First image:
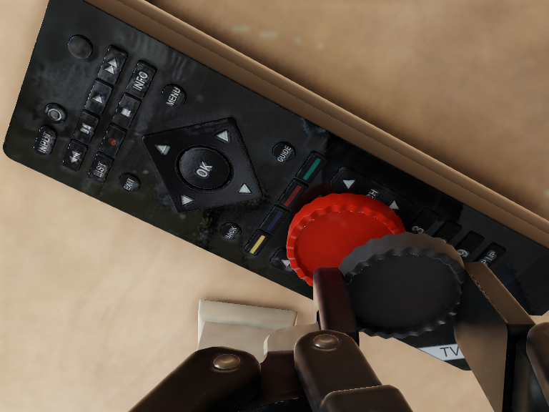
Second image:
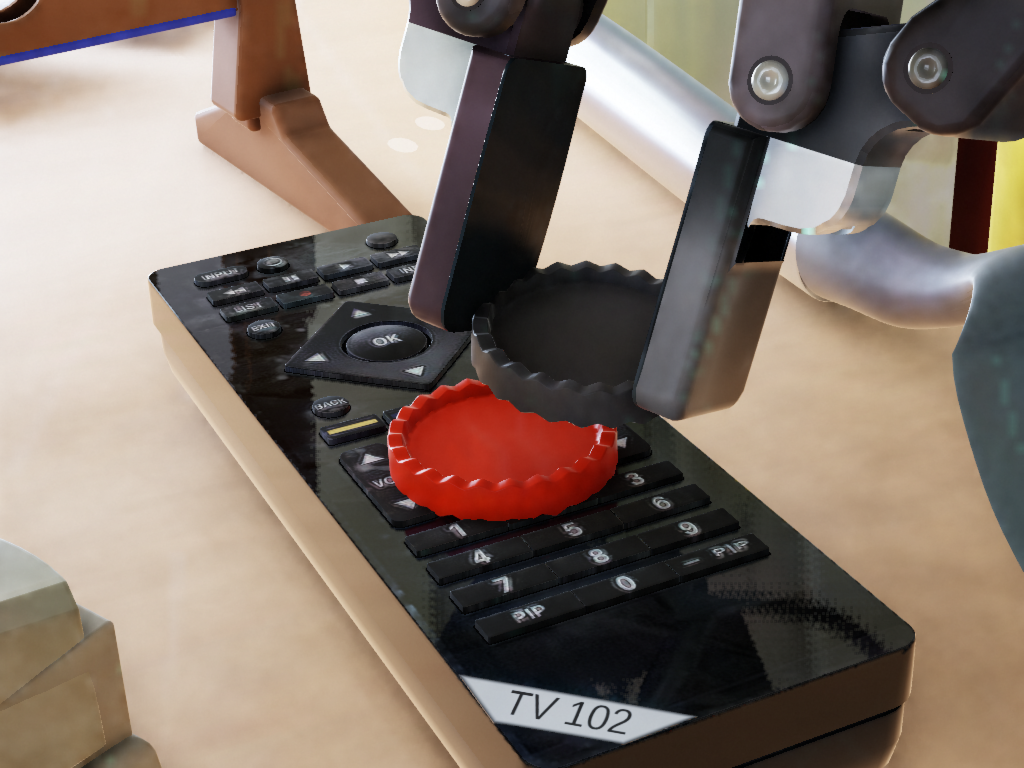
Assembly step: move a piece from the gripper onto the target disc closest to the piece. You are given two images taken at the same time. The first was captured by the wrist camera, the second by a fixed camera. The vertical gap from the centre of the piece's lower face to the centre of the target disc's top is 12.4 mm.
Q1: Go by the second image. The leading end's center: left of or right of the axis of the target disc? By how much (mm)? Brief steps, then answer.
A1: Leading end at (590, 360), target disc at (501, 426)
Gap along the axis ≈ 12.4 mm
Pushed straight on, it lands at (592, 439)
Its miss has a component of 89.9 px right
Scale that way ≈ 7.03 px/mm
Offset = 89.9 / 7.03 = 12.8 mm
=> right, 12.8 mm
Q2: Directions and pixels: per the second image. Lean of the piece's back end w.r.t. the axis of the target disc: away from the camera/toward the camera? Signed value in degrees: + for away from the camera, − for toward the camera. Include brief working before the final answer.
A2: If it were straight, the piece would be seen about 63° from end-on
It's seen about 57° from end-on
Its back end leans 63 - 57 = 6° toward the camera, so its leading end points away from the camera
=> -6
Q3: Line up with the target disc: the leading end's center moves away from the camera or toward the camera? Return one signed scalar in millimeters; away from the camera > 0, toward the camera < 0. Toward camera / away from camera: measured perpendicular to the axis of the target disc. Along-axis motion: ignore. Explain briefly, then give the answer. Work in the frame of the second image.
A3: The second image: leading end at (590, 360), target disc at (501, 426)
The first image: leading end at (397, 278), target disc at (346, 253)
Let g be the gap along the axis, d the offset away from the second image's camera, and s the offset to the right in the second image
s ≈ 12.8 mm
In the second image it looks 8.5 mm out along the axis: 0.87 g + 0.49 d - 0.01 s = 8.5
In the first image it looks 5.8 mm out along the axis: 0.66 g - 0.63 d - 0.41 s = 5.8
Solving: g = 12.4 mm, d = -4.5 mm
=> 4.5
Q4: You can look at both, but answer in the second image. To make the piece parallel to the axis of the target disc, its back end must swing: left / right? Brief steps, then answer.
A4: Leading end at (590, 360)
10 mm back along its center line: (594, 299)
If it were straight, that would be at (588, 295)
The difference has a component of 5.4 px right
At about 7.4 px/mm, that's 5.4 / 7.4 = 0.7 mm
Its back end leans asin(0.7 / 10) = 4° that way, so its leading end points left
=> left
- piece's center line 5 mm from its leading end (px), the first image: (401, 293)
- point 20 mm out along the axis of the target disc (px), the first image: (344, 306)
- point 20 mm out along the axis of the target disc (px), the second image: (495, 300)
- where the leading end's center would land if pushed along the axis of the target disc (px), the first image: (395, 246)
